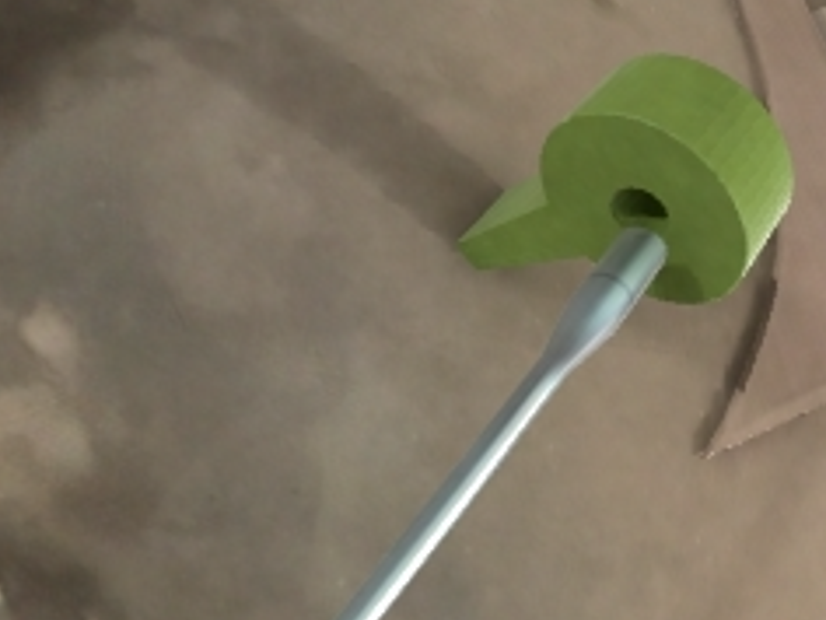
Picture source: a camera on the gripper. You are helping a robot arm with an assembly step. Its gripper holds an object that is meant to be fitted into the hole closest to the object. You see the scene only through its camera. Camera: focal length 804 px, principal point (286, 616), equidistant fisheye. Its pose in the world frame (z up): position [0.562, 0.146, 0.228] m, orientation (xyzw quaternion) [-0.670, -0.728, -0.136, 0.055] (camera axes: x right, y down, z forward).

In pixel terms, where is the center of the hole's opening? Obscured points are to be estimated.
(639, 213)

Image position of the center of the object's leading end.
(642, 247)

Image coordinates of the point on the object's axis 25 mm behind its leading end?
(597, 305)

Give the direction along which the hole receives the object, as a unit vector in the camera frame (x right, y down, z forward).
[0.64, -0.77, 0.08]

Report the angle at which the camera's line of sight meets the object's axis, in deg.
48

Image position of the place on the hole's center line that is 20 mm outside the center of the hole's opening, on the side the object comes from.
(604, 256)

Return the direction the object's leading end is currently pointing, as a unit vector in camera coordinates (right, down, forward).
[0.63, -0.77, 0.09]

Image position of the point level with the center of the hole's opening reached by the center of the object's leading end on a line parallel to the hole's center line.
(663, 221)

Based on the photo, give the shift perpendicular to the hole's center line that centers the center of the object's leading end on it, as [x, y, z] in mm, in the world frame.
[-2.6, -3.6, -5.6]

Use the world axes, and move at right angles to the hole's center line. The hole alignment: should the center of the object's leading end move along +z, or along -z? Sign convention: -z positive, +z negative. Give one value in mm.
5.6

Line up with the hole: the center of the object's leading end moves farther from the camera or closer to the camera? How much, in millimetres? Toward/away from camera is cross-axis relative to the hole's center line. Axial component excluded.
3.9 mm farther

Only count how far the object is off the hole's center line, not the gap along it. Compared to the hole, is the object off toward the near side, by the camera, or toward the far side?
Toward the near side, 3.9 mm.

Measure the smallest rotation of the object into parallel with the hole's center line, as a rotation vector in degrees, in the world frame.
[1, 1, 0]
